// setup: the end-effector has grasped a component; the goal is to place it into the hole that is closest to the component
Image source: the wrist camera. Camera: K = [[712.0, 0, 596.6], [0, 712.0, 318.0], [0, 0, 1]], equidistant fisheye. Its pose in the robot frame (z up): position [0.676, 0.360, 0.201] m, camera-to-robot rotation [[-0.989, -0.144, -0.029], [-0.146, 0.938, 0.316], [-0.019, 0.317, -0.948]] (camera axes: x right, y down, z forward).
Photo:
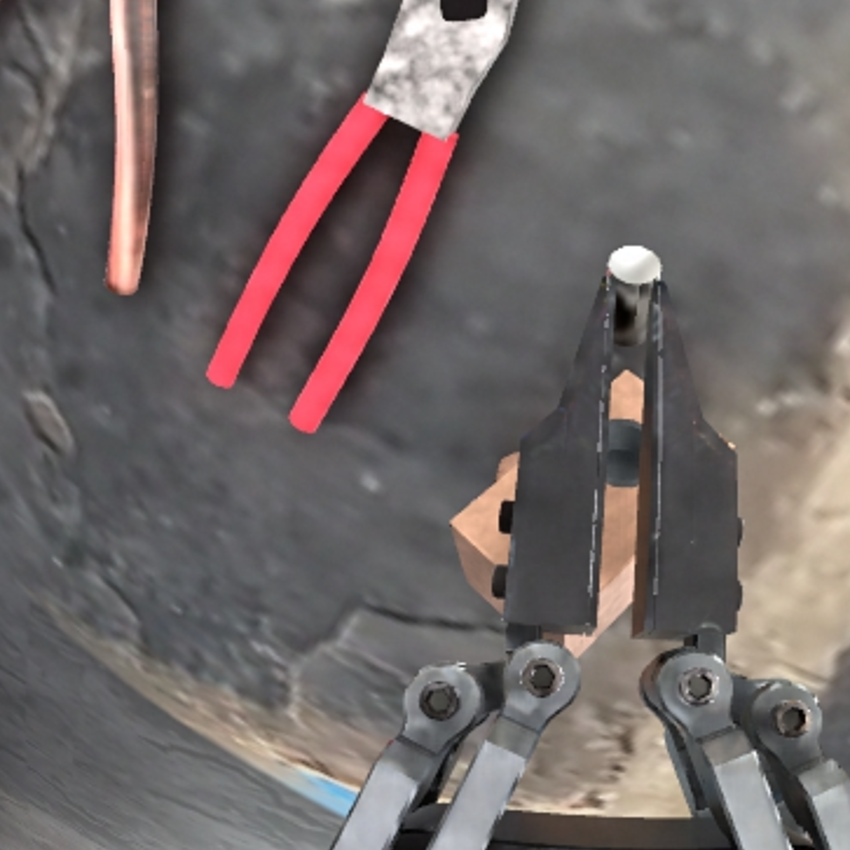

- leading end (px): [626, 328]
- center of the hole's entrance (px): [623, 452]
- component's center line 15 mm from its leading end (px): [633, 275]
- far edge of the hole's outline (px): [626, 424]
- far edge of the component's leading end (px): [628, 310]
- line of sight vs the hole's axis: 32 deg
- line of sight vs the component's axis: 39 deg
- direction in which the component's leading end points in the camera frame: [-0.05, 0.63, 0.78]
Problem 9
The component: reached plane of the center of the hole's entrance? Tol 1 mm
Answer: no
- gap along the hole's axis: 33.1 mm
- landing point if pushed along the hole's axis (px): [615, 425]
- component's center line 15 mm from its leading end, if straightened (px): [632, 271]
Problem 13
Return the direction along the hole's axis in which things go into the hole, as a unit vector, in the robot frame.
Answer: [-0.08, 0.87, -0.48]
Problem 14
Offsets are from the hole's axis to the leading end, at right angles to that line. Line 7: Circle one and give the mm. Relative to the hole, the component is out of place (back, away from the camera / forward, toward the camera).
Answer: Back, away from the camera, 6.9 mm
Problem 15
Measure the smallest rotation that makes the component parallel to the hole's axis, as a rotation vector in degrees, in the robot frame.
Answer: [4, 1, 1]
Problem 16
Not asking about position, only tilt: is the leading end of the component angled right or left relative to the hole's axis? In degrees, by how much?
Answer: left, 1 deg
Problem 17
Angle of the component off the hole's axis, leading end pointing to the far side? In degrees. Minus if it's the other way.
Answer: 4
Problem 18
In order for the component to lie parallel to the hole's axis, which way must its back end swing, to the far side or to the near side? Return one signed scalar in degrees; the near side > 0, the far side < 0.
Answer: -4
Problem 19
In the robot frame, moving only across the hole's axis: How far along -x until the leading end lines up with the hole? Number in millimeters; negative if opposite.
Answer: 2.2
